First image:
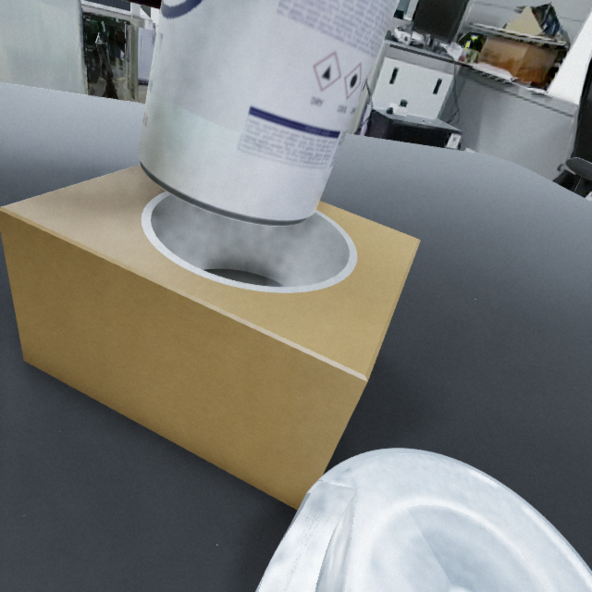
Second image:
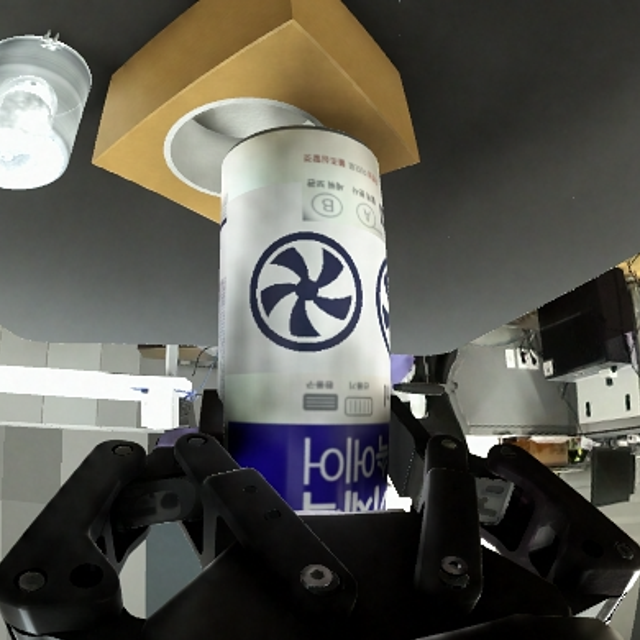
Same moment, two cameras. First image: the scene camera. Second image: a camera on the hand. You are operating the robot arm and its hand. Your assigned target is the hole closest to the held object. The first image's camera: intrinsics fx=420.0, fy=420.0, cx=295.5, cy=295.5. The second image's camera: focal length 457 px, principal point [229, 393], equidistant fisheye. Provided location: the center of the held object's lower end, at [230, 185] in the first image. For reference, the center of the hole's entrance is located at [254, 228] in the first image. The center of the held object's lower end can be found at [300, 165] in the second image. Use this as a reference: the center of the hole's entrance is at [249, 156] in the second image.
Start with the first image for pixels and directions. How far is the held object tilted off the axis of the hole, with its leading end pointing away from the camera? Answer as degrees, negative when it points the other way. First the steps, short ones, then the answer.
If it were straight, the held object would be seen about 68° from end-on
It's seen about 72° from end-on
Its rear end leans 72 - 68 = 4° away from the camera, so its leading end points towards the camera
Answer: -4
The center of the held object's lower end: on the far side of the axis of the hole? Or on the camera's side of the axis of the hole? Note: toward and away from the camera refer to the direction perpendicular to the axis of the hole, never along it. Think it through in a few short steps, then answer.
The first image: leading end at [230, 185], hole at [254, 228]
The second image: leading end at [300, 165], hole at [249, 156]
Let g be the gap along the axis, d the offset away from the first image's camera, and s the offset to the right in the first image
s ≈ -10.4 mm
In the first image it looks 12.6 mm out along the axis: 0.89 g + 0.45 d + 0.02 s = 12.6
In the second image it looks 19.7 mm across the axis (right is positive): 0.92 d - 0.4 s = 19.7
Solving: g = 5.9 mm, d = 16.9 mm
Answer: far side
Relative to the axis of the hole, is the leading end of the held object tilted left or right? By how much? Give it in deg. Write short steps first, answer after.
Leading end at [230, 185]
30 mm back along its center line: [255, 93]
If it were straight, that would be at [244, 90]
The difference has a component of 11.3 px right
At about 3.38 px/mm, that's 11.3 / 3.38 = 3.3 mm
Its rear end leans asin(3.3 / 30) = 6° that way, so its leading end points left
Answer: 6° left
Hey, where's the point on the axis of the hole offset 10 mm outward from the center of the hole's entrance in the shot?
[260, 199]
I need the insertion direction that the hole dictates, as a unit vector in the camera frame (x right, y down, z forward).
[-0.23, 0.80, 0.56]
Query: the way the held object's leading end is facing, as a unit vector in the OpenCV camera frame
[-0.34, 0.80, 0.49]
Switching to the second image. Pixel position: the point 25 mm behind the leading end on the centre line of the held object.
[302, 222]
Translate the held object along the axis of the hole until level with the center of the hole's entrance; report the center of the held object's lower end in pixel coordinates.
[299, 153]
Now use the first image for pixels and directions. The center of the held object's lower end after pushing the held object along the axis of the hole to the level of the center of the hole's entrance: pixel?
[227, 200]
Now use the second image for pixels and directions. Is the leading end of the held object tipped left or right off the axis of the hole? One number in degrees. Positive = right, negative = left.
0
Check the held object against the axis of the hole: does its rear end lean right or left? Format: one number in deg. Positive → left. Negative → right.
0
